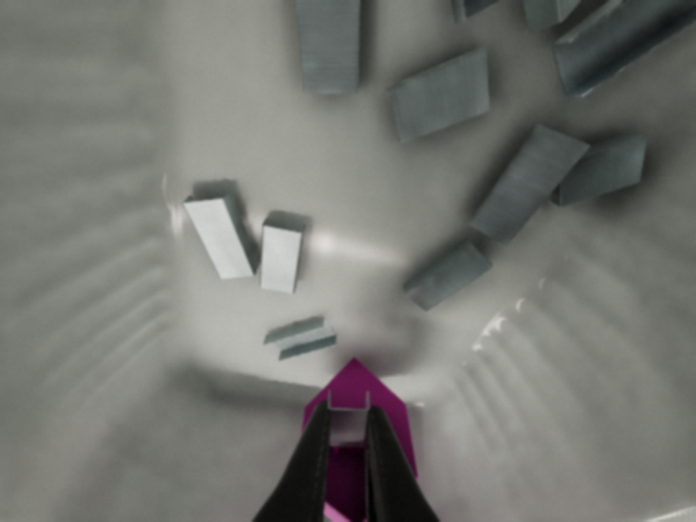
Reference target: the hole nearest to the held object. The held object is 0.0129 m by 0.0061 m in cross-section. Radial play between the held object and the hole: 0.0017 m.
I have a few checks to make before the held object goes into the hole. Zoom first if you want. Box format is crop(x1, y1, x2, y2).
crop(270, 360, 410, 500)
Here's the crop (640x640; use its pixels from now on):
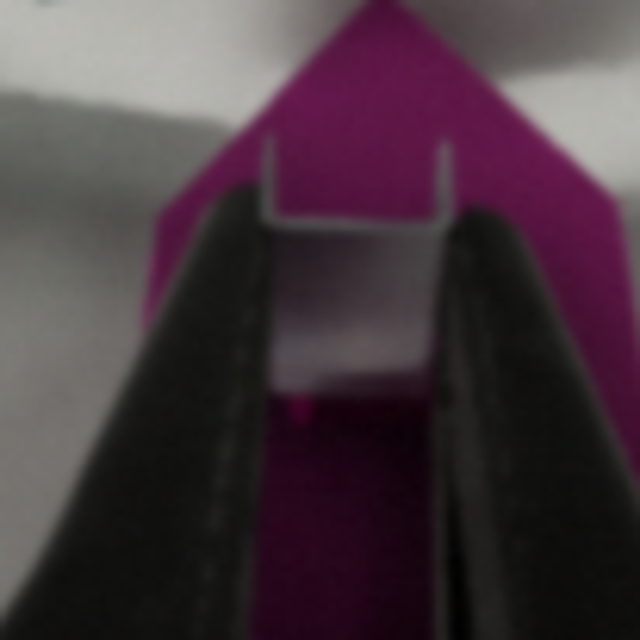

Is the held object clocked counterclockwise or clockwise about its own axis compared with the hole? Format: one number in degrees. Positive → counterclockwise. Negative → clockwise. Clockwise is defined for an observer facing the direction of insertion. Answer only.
-1

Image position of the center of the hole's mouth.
x=387, y=354

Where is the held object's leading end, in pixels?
x=349, y=352

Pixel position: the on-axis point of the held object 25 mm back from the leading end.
x=355, y=208

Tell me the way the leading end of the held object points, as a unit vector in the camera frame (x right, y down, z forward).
[-0.02, 0.81, 0.59]

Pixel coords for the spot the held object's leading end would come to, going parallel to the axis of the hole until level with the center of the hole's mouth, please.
x=350, y=357

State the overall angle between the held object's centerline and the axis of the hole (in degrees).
6 degrees
